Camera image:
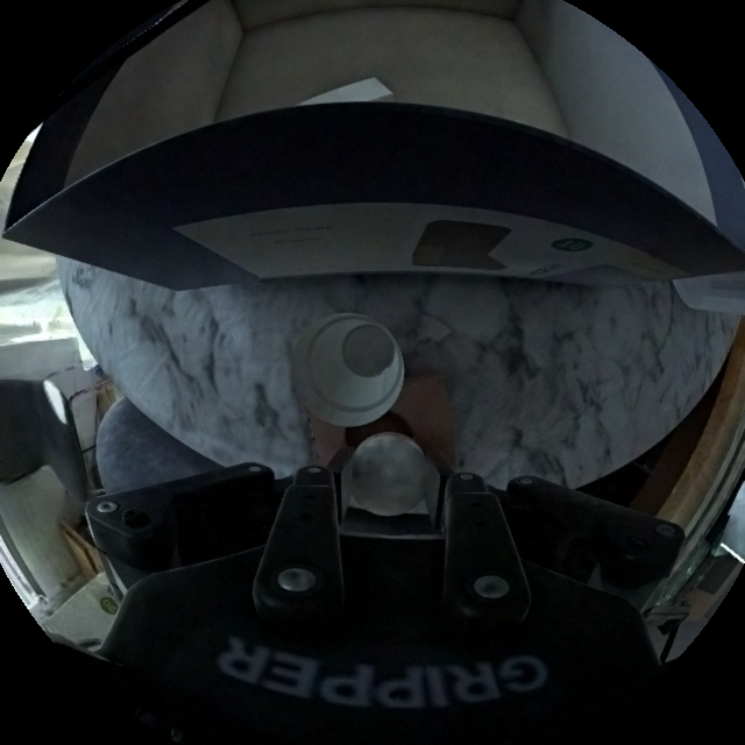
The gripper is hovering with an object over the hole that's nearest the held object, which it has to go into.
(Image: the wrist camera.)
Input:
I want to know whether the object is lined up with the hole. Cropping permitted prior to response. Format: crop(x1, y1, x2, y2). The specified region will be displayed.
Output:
crop(310, 370, 480, 540)
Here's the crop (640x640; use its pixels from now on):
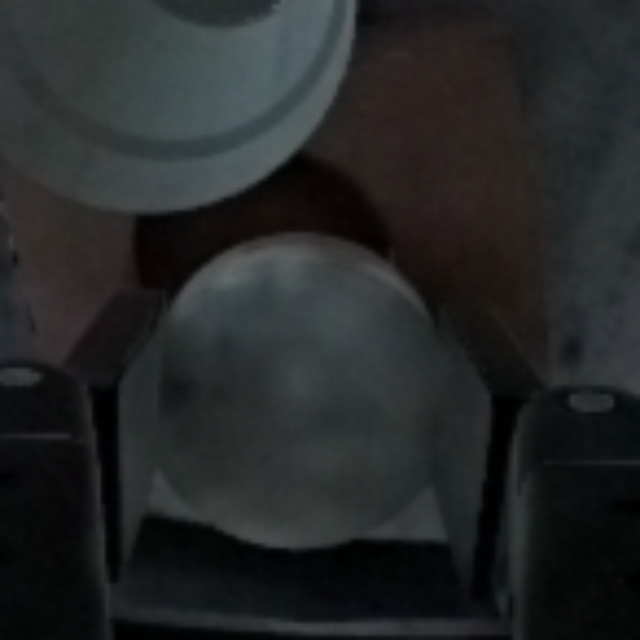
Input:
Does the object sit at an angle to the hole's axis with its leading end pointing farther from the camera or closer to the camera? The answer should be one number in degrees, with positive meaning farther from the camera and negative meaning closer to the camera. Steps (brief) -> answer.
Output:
Leading end at [298, 369]
10 mm back along its center line: [297, 396]
If it were straight, that would be at [296, 407]
The difference has a component of 10.4 px closer to the camera
At about 7.12 px/mm, that's 10.4 / 7.12 = 1.5 mm
Its rear end leans asin(1.5 / 10) = 9° that way, so its leading end points farther from the camera
Answer: 9
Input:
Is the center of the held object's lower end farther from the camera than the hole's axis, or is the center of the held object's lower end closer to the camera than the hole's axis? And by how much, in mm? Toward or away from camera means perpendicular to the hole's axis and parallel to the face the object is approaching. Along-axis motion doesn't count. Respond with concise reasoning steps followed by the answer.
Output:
Leading end at [298, 369], hole at [257, 274]
Gap along the axis ≈ 11.6 mm
Pushed straight in, it lands at [299, 331]
Its miss has a component of 54.3 px farther from the camera
Scale that way ≈ 6.56 px/mm
Offset = 54.3 / 6.56 = 8.3 mm
Answer: 8.3 mm farther
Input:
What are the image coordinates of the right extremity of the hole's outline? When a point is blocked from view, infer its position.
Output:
[393, 283]
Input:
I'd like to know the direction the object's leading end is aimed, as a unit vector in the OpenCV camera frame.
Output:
[0.06, 0.00, 1.00]
